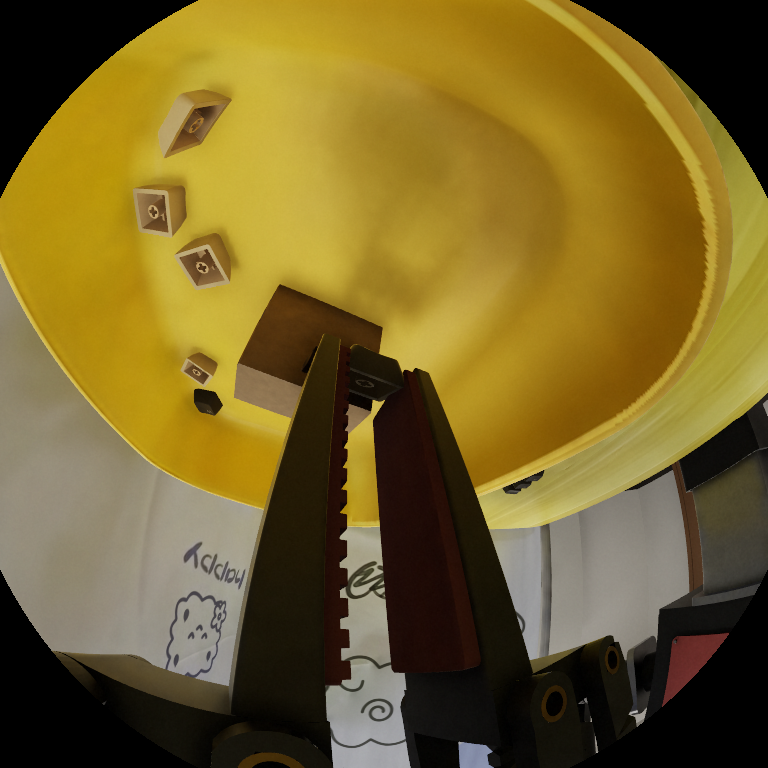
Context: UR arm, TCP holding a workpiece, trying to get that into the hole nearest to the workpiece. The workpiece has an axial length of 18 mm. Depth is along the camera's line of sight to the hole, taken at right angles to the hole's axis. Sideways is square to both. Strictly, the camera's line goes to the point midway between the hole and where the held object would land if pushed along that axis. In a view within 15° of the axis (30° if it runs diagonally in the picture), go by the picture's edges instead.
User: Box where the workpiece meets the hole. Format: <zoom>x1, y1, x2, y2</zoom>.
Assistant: <zoom>270, 250, 460, 440</zoom>
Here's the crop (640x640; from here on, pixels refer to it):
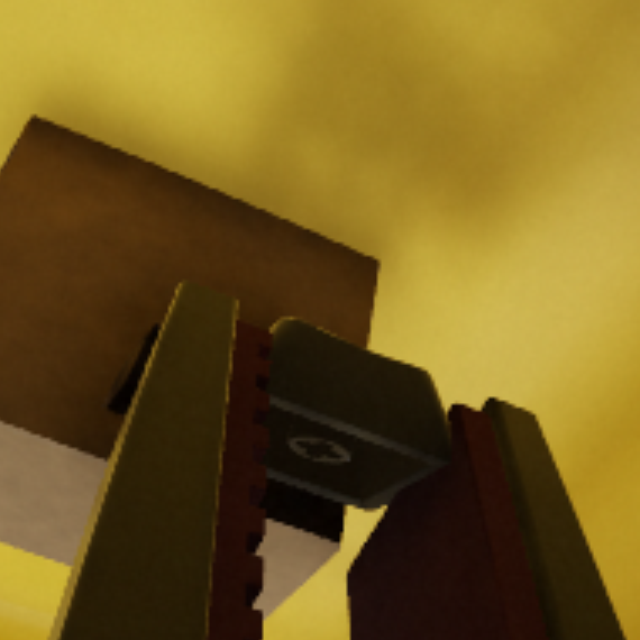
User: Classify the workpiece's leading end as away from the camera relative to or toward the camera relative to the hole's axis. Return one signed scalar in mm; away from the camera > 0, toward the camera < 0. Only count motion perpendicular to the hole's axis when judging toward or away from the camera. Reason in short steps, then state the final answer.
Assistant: Leading end at (294, 434), hole at (213, 396)
Gap along the axis ≈ 3.8 mm
Pushed straight in, it lands at (279, 453)
Its miss has a component of 8.1 px toward the camera
Scale that way ≈ 8.27 px/mm
Offset = 8.1 / 8.27 = 1.0 mm
Final answer: -1.0
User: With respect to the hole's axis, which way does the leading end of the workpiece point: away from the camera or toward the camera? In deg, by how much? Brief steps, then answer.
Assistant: If it were straight, the workpiece would be seen about 39° from end-on
It's seen about 23° from end-on
Its tail end leans 39 - 23 = 16° toward the camera, so its leading end points away from the camera
Final answer: away, 16 deg
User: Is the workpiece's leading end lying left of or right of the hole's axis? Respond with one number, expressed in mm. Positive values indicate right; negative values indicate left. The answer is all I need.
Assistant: 8.3
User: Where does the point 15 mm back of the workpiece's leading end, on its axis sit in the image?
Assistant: (355, 389)
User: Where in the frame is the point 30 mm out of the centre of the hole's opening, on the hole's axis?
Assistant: (353, 184)
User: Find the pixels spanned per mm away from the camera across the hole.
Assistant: 8.2
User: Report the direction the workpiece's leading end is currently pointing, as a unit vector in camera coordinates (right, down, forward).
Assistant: [-0.40, 0.22, 0.89]
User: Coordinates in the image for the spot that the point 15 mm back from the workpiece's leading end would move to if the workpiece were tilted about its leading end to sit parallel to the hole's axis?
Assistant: (369, 343)
